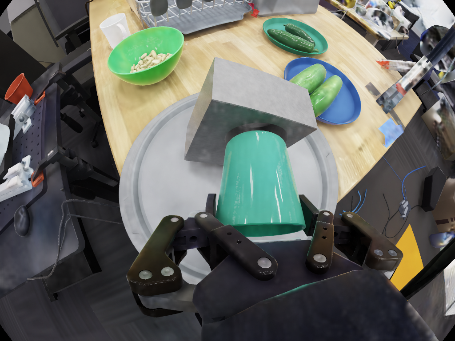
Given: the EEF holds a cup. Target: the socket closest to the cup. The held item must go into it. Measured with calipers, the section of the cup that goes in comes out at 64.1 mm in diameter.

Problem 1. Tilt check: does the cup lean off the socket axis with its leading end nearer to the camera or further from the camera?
Further
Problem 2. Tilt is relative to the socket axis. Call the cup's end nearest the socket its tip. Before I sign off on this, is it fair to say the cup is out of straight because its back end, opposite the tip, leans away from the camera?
No
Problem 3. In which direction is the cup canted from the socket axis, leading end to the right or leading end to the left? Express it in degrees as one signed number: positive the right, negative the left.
0
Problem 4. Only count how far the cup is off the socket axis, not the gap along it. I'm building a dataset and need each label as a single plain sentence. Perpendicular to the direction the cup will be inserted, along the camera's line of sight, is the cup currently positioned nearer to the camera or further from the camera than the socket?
It is positioned nearer to the camera.
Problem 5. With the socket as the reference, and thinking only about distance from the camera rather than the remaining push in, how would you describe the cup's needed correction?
Further from the camera
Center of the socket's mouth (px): [256, 139]
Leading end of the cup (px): [256, 146]
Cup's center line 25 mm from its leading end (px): [257, 169]
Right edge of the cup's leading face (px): [284, 144]
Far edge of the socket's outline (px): [257, 151]
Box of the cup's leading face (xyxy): [228, 129, 284, 159]
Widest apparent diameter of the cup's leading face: 56 px
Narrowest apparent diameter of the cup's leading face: 30 px
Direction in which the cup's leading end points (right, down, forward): [0.03, -0.91, 0.42]
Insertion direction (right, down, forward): [0.00, -0.95, 0.30]
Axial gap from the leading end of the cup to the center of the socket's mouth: 11.0 mm
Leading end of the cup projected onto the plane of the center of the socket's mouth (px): [255, 136]
